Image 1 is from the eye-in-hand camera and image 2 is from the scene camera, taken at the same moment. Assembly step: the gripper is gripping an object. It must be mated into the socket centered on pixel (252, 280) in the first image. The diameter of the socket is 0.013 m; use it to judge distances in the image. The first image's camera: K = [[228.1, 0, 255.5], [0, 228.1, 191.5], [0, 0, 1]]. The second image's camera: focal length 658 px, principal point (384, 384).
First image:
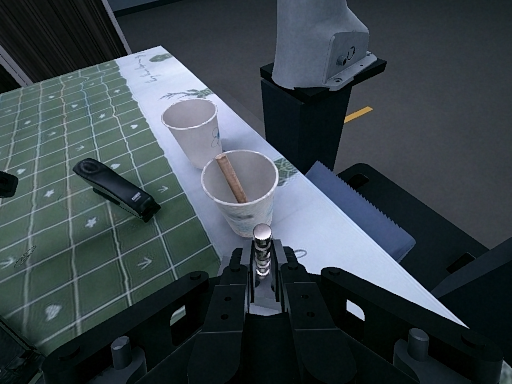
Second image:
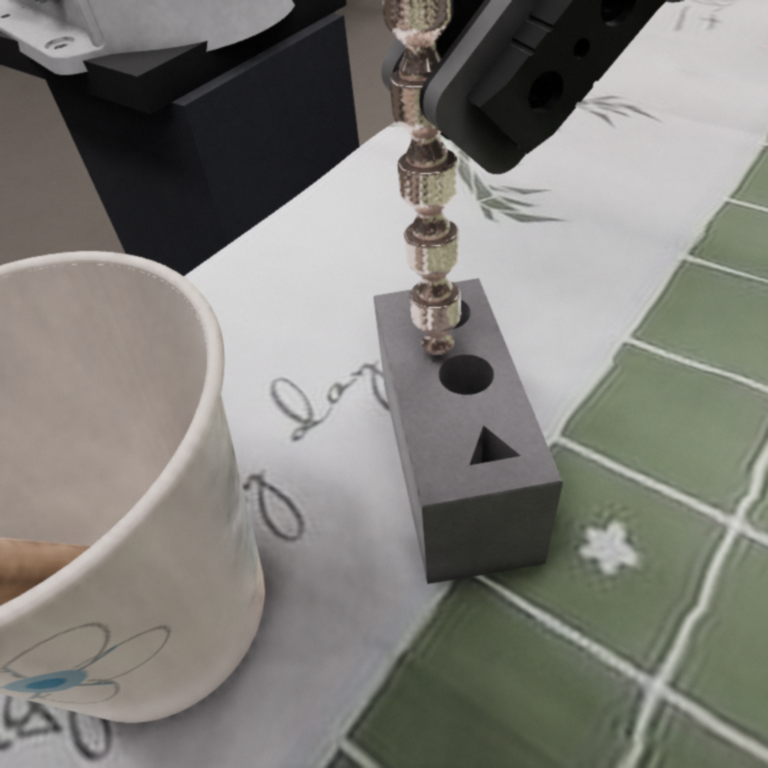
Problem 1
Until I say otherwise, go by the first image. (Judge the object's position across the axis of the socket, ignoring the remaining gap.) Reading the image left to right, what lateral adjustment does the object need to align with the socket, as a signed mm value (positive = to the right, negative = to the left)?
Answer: -9.6 mm

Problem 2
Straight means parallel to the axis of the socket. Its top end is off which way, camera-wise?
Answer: Toward the camera.

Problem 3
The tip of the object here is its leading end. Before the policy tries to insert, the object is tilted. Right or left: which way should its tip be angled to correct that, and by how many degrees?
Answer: Right, 4 degrees

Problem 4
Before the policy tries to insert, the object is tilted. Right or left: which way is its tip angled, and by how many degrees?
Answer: Left, 4 degrees

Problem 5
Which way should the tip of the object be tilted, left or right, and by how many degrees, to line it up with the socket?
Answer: Right, 4 degrees
